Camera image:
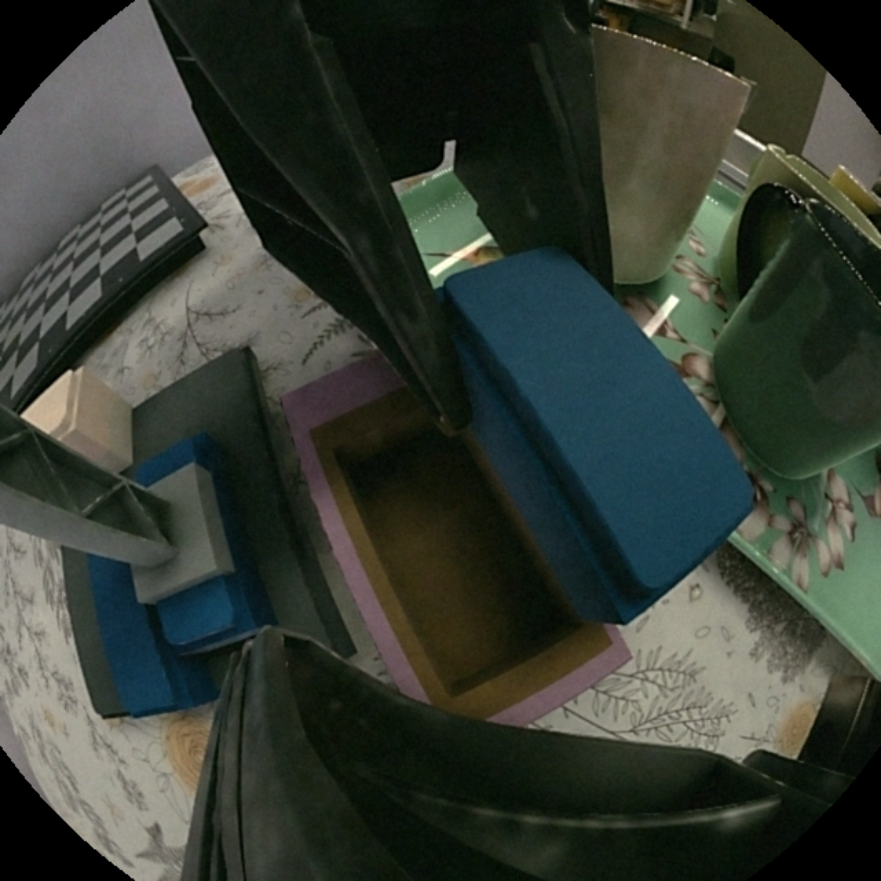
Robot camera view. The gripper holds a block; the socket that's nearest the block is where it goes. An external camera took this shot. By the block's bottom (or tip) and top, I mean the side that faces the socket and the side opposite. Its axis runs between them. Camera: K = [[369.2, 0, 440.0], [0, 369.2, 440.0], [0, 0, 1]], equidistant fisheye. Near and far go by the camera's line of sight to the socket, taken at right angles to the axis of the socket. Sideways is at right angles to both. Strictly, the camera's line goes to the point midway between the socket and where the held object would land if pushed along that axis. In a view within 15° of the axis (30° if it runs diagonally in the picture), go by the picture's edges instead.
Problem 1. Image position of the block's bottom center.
(563, 440)

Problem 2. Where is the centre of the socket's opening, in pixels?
(451, 538)

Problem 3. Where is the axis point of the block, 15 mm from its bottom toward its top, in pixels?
(586, 404)

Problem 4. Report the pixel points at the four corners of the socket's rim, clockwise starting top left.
(332, 449), (451, 394), (584, 626), (450, 699)

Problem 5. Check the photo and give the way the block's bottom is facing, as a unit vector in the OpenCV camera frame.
[0.03, 0.40, 0.92]

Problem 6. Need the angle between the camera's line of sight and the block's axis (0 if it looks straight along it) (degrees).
29

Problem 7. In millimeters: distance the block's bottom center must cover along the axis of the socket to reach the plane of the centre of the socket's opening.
Can't tell exactly from nearly end-on: roughly 7 to 18 mm. A look from the side would help.

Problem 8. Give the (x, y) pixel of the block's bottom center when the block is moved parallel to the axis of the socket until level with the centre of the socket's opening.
(546, 466)

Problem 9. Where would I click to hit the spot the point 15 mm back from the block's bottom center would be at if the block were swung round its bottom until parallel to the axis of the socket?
(587, 404)

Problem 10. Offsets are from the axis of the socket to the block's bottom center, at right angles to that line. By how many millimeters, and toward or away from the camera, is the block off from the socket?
26.2 mm away from the camera.

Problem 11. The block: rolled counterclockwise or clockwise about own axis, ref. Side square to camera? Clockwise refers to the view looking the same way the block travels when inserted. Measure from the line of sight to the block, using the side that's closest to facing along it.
clockwise

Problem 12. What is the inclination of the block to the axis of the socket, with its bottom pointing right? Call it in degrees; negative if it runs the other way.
0

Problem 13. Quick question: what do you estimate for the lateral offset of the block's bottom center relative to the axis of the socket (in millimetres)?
28.7
